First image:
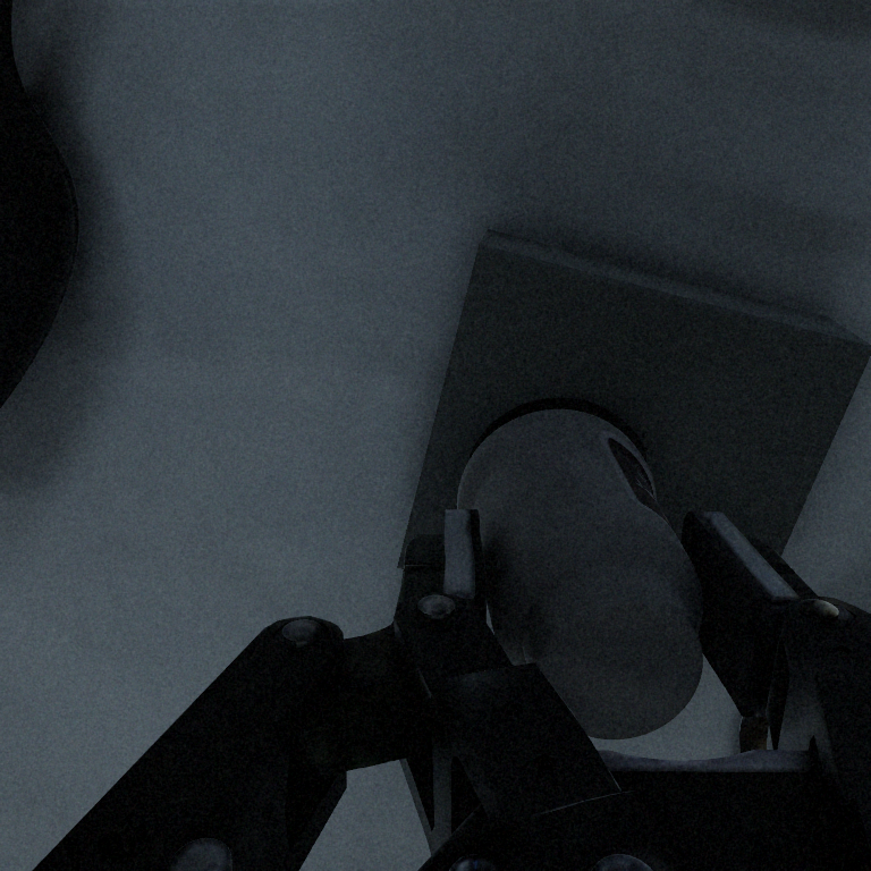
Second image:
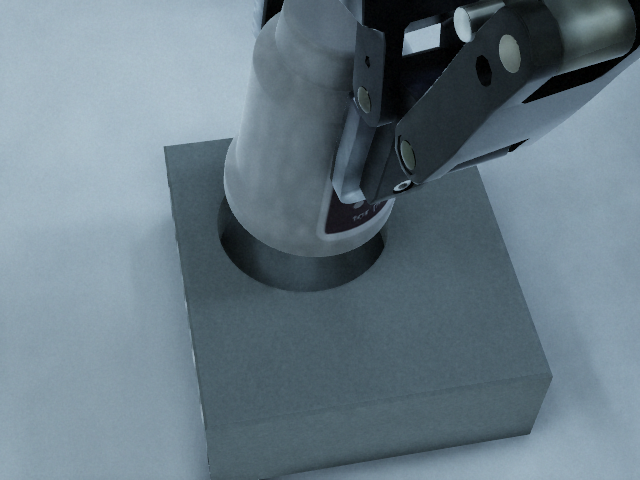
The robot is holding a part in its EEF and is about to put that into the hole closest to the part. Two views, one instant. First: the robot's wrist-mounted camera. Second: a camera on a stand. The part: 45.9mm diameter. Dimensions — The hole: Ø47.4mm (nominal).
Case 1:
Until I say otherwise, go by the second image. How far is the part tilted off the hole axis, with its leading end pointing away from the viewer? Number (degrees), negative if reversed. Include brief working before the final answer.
If it were straight, the part would be seen about 39° from end-on
It's seen about 34° from end-on
Its tail end leans 39 - 34 = 5° toward the viewer, so its leading end points away from the viewer
Final answer: 5

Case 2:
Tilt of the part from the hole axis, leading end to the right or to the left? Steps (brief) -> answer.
Leading end at (309, 185)
50 mm back along its center line: (333, 65)
If it were straight, that would be at (314, 49)
The difference has a component of 19.7 px to the right
At about 4.33 px/mm, that's 19.7 / 4.33 = 4.5 mm
Its tail end leans asin(4.5 / 50) = 5° that way, so its leading end points to the left
Final answer: Left

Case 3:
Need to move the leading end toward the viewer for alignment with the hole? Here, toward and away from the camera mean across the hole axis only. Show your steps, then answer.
The second image: leading end at (309, 185), hole at (303, 221)
The first image: leading end at (552, 500), hole at (557, 487)
Let g be the gap along the axis, d the offset away from the second image's camera, and s the offset to the right in the second image
s ≈ 1.3 mm
In the second image it looks 9.6 mm out along the axis: 0.61 g + 0.79 d = 9.6
In the first image it looks 3.1 mm out along the axis: 0.4 g - 0.46 d - 0.79 s = 3.1
Solving: g = 12.9 mm, d = 2.2 mm
Final answer: Yes
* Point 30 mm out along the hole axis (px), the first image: (559, 541)
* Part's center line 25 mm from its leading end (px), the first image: (569, 546)
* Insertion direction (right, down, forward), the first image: [0.12, -0.34, 0.93]
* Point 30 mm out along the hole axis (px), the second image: (305, 149)
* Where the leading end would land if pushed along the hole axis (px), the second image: (308, 215)
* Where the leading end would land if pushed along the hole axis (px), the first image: (552, 479)

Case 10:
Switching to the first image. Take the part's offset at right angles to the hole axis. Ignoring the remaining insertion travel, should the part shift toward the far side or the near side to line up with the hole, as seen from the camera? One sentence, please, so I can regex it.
It should shift toward the far side.

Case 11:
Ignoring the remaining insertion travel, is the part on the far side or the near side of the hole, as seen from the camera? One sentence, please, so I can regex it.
It is on the near side.

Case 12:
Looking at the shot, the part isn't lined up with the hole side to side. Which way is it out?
Left

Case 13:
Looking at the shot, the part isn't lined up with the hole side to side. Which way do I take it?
Right
